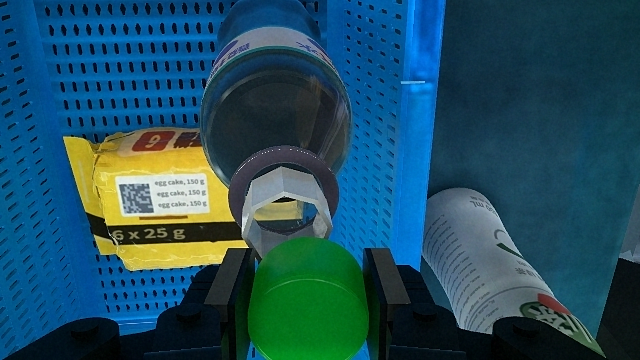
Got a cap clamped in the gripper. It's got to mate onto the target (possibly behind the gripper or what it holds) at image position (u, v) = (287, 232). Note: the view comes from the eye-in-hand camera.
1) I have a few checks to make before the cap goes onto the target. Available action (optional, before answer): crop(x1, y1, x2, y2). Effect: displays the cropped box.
crop(130, 70, 420, 360)
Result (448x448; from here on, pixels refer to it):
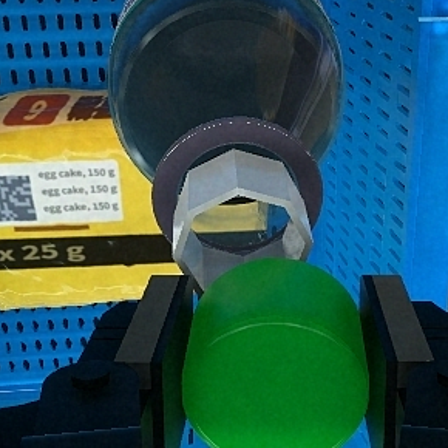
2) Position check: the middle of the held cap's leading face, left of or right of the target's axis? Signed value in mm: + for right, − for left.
4.2
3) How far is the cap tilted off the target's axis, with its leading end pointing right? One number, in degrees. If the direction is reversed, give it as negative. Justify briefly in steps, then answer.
Leading end at [276, 334]
10 mm back along its center line: [275, 365]
If it were straight, that would be at [281, 369]
The difference has a component of 5.0 px left
At about 5.91 px/mm, that's 5.0 / 5.91 = 0.8 mm
Its rear end leans asin(0.8 / 10) = 5° that way, so its leading end points right
=> 5
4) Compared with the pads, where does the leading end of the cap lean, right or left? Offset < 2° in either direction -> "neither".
neither
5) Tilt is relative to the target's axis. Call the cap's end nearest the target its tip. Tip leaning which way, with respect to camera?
Away from the camera.
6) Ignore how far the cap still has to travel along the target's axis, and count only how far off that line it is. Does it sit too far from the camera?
Yes.
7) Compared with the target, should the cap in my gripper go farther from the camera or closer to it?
It should go closer to the camera.
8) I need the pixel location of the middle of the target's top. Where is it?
[243, 250]
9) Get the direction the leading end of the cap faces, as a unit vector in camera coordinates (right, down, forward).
[-0.01, -0.36, 0.93]
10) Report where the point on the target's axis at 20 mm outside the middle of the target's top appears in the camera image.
[249, 316]
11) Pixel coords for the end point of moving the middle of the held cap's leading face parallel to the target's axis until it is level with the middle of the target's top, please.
[273, 311]
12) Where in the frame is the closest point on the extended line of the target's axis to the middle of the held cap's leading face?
[245, 271]
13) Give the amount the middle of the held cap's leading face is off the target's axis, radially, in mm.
14.7 mm
